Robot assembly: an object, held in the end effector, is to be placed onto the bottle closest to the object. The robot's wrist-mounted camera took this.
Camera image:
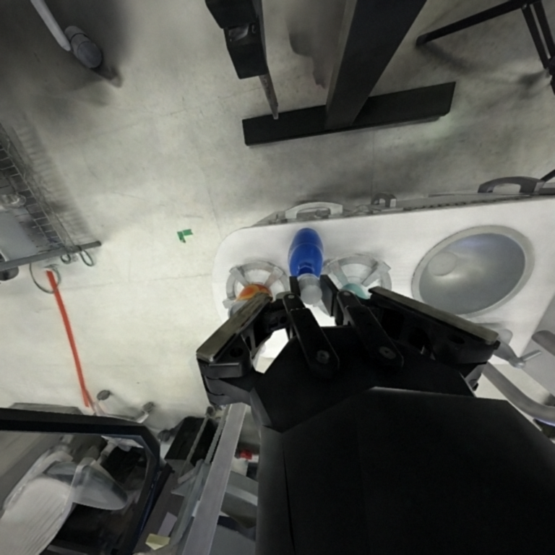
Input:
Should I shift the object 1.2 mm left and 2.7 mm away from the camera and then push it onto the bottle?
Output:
No. Swing the object's tail end 8.6 degrees left and 4.9 degrees away from the camera, pivoting on its leading end. Then make that move, and push it straight on.
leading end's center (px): (306, 285)
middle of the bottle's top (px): (305, 273)
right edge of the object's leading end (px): (319, 284)
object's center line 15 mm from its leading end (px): (309, 291)
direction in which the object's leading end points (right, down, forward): [-0.01, -0.32, 0.95]
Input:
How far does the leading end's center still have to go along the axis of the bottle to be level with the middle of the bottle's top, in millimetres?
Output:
Unclear from this far: about 30 to 53 mm. A closer look would settle it.
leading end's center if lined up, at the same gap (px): (305, 287)
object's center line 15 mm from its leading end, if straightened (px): (307, 292)
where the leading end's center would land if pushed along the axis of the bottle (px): (306, 271)
